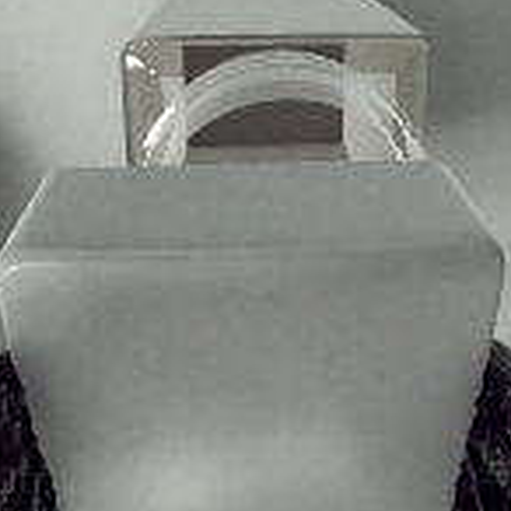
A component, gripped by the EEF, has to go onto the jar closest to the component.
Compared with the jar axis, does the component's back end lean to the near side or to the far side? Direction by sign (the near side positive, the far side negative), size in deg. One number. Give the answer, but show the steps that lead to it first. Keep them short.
If it were straight, the component would be seen about 36° from end-on
It's seen about 37° from end-on
Its back end leans 37 - 36 = 1° to the far side, so its leading end points to the near side
=> -1

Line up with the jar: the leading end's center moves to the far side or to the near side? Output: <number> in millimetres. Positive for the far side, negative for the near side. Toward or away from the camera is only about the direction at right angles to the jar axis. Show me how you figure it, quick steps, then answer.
Leading end at (250,335), jar at (287,233)
Gap along the axis ≈ 12.2 mm
Pushed straight on, it lands at (249,295)
Its miss has a component of 59.2 px to the far side
Scale that way ≈ 5.1 px/mm
Offset = 59.2 / 5.1 = 11.6 mm
=> -11.6

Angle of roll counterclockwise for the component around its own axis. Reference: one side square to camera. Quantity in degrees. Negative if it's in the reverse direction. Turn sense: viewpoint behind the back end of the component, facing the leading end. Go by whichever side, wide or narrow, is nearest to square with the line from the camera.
0
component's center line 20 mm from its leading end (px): (254,424)
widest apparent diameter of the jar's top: 307 px
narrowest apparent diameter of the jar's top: 270 px
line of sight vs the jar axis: 27 degrees
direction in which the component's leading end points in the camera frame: [-0.05, -0.37, 0.93]
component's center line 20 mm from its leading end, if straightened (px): (253,421)
